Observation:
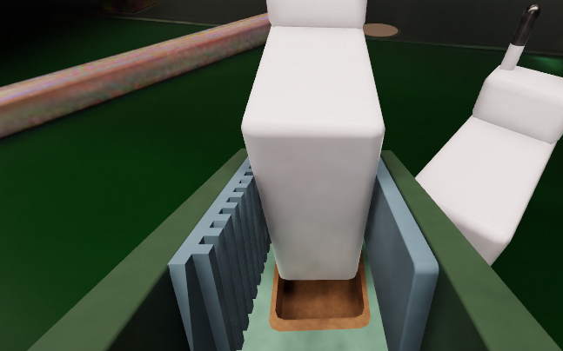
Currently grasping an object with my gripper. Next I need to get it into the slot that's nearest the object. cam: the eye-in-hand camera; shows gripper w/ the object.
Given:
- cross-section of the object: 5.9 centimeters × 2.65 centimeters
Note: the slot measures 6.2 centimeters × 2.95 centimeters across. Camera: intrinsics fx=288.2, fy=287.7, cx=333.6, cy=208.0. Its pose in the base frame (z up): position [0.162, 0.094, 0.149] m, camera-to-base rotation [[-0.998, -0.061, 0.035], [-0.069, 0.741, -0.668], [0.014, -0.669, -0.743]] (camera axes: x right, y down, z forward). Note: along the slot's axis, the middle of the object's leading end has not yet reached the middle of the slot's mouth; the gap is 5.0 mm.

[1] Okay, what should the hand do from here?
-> Tilt the object's upper end 3 deg away from the camera, pivoting on its leading end. Shift the object 9.1 mm toward the camera. Then guide it straight in.
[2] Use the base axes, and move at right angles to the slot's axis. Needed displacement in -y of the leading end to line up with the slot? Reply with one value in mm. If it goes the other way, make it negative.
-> -9.0
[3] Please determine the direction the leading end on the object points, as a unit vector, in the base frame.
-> [0.02, -0.05, -1.00]
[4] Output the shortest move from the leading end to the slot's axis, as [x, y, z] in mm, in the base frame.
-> [-0.9, 9.0, 0.0]
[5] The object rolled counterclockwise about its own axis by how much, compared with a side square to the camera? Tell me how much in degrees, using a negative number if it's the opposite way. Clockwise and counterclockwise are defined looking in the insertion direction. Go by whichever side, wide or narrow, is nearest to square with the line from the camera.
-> -1
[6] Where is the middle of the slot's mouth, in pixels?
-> (319, 240)
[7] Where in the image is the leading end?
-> (319, 214)
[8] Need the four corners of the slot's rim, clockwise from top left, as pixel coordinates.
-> (287, 187), (350, 185), (365, 317), (274, 320)
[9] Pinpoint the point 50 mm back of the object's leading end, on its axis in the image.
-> (316, 101)
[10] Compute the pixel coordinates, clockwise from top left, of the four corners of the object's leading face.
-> (292, 166), (346, 166), (354, 281), (280, 281)
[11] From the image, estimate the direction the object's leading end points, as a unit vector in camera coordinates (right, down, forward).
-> [-0.03, 0.63, 0.78]
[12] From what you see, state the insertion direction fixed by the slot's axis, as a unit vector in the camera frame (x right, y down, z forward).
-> [-0.01, 0.67, 0.74]
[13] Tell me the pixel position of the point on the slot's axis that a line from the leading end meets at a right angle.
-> (319, 232)
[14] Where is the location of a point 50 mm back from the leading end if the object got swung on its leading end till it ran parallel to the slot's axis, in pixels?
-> (314, 96)
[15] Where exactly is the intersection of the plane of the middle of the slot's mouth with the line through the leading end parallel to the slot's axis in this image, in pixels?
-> (319, 222)
